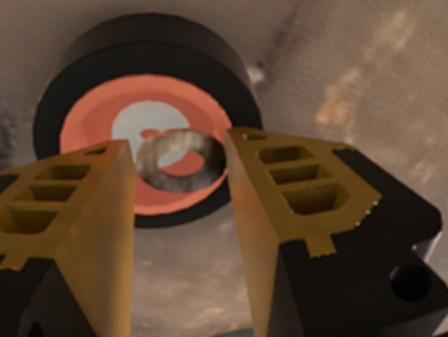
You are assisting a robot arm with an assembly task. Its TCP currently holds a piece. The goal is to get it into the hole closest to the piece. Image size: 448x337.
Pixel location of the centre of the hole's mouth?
x=147, y=155
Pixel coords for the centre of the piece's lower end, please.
x=181, y=160
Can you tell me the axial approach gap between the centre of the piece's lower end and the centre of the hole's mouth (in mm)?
1 mm
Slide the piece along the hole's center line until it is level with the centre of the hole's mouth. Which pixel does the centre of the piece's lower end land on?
x=181, y=157
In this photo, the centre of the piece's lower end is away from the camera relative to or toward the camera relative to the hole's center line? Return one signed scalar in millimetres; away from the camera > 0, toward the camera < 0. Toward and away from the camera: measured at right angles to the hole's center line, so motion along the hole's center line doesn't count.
+1
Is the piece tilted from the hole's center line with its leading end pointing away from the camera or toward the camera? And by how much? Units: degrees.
Toward, 4.8 degrees
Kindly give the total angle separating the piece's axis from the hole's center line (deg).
4.8 degrees
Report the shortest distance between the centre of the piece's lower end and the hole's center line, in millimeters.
10 mm
